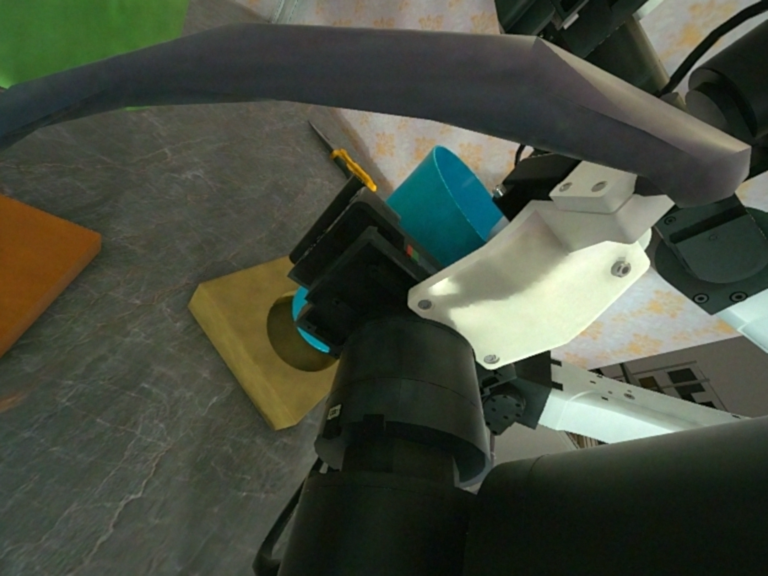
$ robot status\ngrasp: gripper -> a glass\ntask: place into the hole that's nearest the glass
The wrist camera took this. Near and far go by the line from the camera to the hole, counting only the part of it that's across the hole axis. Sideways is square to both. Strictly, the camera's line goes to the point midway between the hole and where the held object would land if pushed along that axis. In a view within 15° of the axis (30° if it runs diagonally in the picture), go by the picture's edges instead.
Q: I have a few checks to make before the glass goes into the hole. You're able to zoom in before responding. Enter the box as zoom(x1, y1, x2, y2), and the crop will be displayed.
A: zoom(170, 70, 570, 470)
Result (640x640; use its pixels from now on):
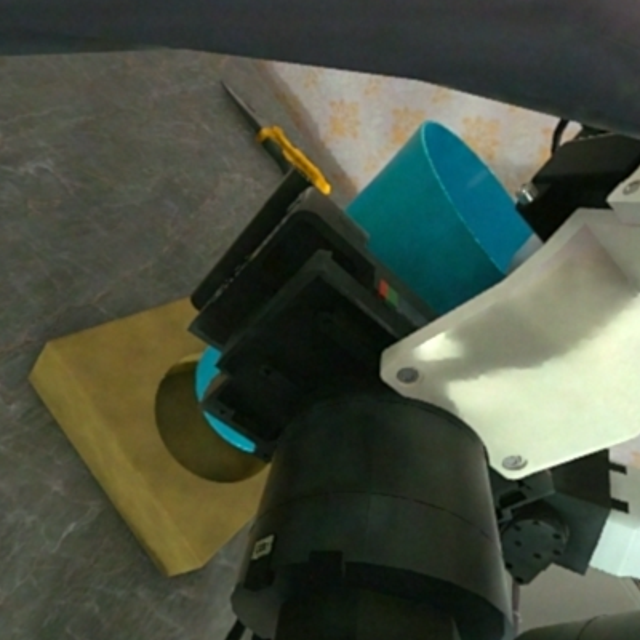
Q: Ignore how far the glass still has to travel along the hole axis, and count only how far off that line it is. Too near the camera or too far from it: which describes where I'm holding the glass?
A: Too far from it.
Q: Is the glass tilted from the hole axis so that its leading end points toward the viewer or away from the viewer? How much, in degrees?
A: 0°
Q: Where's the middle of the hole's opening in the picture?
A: (224, 413)
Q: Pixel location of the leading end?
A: (255, 391)
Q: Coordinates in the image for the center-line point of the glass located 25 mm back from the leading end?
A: (279, 373)
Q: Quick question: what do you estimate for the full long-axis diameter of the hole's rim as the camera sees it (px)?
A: 138
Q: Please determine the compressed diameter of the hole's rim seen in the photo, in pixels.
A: 118
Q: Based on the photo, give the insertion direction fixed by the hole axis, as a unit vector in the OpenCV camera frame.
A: [-0.66, 0.44, 0.61]
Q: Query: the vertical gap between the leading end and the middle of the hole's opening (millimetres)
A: 8.4
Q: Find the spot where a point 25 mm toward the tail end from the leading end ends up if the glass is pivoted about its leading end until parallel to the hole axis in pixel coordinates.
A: (279, 374)
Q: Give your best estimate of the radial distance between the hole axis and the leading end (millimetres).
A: 21.2
